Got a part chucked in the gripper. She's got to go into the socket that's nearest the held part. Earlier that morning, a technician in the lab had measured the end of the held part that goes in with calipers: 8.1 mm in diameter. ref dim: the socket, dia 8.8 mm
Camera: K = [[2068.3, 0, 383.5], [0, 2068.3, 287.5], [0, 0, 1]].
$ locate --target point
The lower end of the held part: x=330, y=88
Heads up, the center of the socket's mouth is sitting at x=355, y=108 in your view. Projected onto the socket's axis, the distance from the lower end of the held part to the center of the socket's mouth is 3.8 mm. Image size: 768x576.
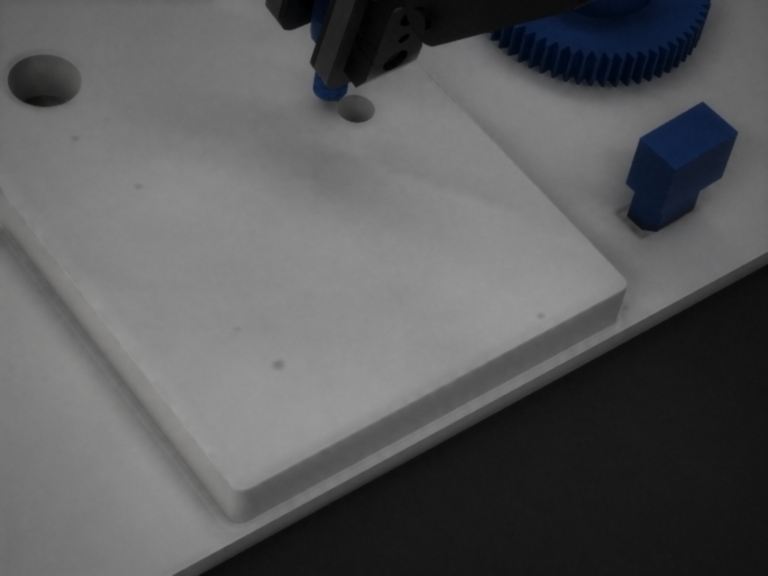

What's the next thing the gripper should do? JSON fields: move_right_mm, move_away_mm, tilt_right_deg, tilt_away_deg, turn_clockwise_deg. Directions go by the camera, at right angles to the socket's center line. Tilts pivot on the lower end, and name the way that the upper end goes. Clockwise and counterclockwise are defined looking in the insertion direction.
{"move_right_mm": 6.6, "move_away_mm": -1.6, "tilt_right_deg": 0, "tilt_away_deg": 7, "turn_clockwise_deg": 0}
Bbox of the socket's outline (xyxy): [336, 94, 374, 121]
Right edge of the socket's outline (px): x=374, y=110
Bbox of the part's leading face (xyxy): [312, 74, 347, 102]
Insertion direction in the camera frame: [-0.12, 0.63, 0.77]
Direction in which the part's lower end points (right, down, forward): [-0.11, 0.52, 0.85]
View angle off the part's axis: 37°
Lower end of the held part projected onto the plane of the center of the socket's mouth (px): x=328, y=99
